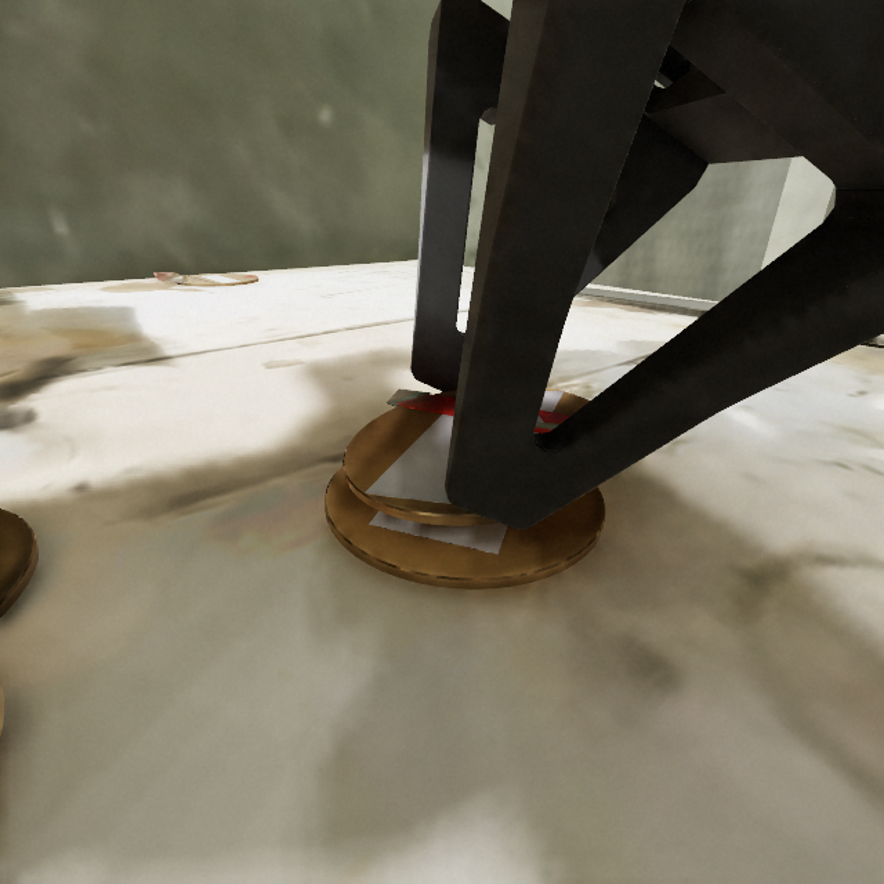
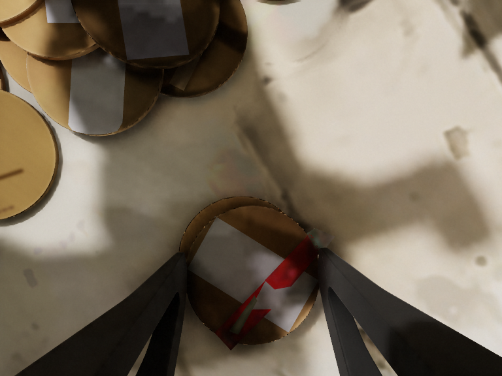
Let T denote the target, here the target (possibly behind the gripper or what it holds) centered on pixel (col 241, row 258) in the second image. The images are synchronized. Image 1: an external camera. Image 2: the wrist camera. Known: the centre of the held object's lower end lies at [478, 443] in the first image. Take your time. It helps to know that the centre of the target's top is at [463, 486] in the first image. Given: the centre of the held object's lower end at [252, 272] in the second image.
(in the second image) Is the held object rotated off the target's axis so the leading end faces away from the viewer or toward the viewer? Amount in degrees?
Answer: Away, 8.8°

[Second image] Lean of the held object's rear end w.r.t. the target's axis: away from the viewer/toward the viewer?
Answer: Toward

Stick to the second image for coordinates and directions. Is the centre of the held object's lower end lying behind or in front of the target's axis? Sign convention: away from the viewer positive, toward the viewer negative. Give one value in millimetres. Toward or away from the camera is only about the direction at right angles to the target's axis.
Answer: 3.8

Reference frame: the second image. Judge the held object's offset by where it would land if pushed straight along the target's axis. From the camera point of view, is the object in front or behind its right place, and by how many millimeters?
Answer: Behind, 3.8 mm

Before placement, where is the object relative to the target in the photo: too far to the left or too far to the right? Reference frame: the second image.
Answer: It's too far to the right.

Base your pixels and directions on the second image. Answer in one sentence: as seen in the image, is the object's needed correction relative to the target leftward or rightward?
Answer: Its needed correction is leftward.
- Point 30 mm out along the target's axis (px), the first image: [470, 341]
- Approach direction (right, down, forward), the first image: [-0.02, 0.90, 0.43]
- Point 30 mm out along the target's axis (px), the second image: [241, 286]
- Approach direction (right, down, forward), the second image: [-0.04, -0.05, 1.00]
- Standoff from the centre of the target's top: 7.3 mm
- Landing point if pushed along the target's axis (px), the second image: [252, 266]
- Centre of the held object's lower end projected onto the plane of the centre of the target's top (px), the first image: [476, 474]

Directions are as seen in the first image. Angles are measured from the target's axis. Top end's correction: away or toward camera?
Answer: away

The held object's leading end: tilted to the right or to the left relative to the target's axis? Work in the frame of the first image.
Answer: Right

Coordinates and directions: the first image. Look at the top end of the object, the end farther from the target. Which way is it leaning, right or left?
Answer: Left

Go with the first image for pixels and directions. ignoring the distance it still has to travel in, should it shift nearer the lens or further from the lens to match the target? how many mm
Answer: nearer the lens, 5.3 mm

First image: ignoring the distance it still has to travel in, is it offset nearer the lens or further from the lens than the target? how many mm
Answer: further from the lens, 5.3 mm
